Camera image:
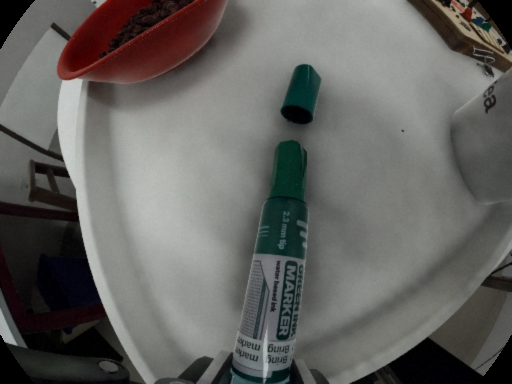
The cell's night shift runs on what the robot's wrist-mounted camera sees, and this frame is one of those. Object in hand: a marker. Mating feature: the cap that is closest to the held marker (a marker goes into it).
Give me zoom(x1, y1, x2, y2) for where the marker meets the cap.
zoom(180, 50, 410, 280)
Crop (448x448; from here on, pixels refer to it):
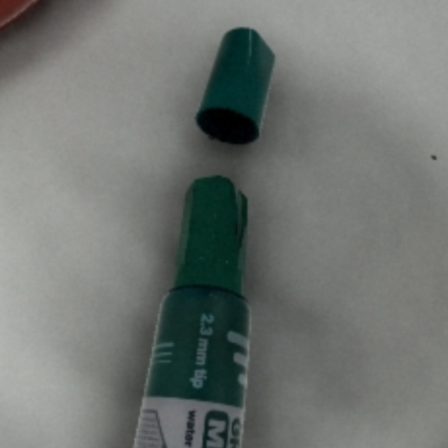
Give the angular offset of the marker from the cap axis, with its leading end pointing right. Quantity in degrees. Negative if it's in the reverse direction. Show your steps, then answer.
Leading end at [217, 194]
50 mm back along its center line: [194, 400]
If it were straight, that would be at [155, 390]
The difference has a component of 35.8 px right
At about 4.56 px/mm, that's 35.8 / 4.56 = 7.9 mm
Its tail end leans asin(7.9 / 50) = 9° that way, so its leading end points left
Answer: -9
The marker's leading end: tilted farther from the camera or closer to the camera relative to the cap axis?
Farther
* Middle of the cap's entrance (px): [226, 126]
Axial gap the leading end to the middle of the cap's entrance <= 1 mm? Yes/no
No
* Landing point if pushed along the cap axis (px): [235, 129]
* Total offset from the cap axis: 2.5 mm
